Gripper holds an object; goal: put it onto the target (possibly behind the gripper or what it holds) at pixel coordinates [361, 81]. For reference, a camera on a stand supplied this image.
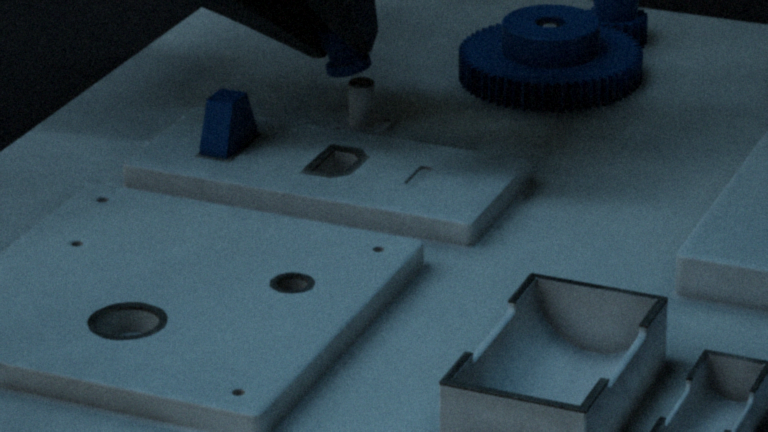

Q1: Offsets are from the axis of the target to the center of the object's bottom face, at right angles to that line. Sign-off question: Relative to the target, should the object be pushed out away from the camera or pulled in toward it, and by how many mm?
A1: In toward the camera, 1.4 mm

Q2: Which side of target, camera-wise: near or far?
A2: Far.

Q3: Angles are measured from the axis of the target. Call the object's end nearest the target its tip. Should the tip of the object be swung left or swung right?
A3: It should be swung left.

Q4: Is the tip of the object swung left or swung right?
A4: It's swung right.

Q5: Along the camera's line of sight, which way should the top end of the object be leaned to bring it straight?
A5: Toward the camera

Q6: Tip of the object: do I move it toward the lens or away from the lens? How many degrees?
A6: Away from the lens, 6°

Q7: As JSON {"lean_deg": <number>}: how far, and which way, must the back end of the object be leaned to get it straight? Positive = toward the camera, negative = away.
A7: {"lean_deg": 6}

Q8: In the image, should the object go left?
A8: No

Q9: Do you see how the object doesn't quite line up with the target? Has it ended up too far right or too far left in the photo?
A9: It's ended up too far left.
